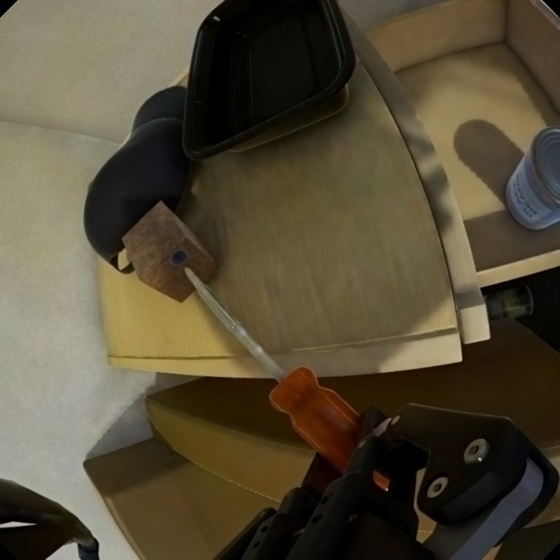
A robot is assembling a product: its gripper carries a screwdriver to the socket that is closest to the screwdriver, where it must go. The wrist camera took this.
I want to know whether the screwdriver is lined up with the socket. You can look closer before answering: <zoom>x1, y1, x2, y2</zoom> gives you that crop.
<zoom>140, 210, 240, 310</zoom>
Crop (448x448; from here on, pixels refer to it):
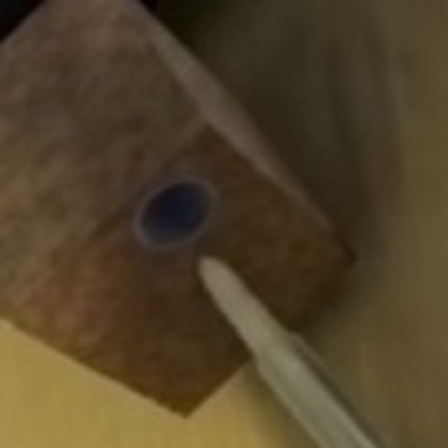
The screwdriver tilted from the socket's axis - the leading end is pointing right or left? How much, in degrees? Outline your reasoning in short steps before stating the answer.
Leading end at (203, 260)
30 mm back along its center line: (310, 390)
If it were straight, that would be at (294, 398)
The difference has a component of 17.6 px right
At about 7.05 px/mm, that's 17.6 / 7.05 = 2.5 mm
Its rear end leans asin(2.5 / 30) = 5° that way, so its leading end points left
Answer: Left, 5°
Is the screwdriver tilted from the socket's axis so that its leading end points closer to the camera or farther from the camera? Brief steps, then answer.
If it were straight, the screwdriver would be seen about 50° from end-on
It's seen about 52° from end-on
Its rear end leans 52 - 50 = 2° farther from the camera, so its leading end points closer to the camera
Answer: Closer
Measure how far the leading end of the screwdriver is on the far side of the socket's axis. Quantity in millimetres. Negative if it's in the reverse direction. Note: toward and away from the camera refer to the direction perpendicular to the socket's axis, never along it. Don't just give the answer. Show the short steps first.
Leading end at (203, 260), socket at (176, 214)
Gap along the axis ≈ 15.9 mm
Pushed straight in, it lands at (162, 197)
Its miss has a component of 21.6 px closer to the camera
Scale that way ≈ 4.11 px/mm
Offset = 21.6 / 4.11 = 5.3 mm
Answer: -5.3
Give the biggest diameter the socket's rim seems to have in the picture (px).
80 px
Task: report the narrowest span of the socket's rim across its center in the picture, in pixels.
54 px
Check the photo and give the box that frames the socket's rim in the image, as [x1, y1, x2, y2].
[140, 181, 212, 245]
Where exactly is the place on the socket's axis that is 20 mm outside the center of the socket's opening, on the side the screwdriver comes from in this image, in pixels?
(228, 294)
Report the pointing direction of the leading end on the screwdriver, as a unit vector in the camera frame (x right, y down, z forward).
[-0.68, -0.63, 0.37]
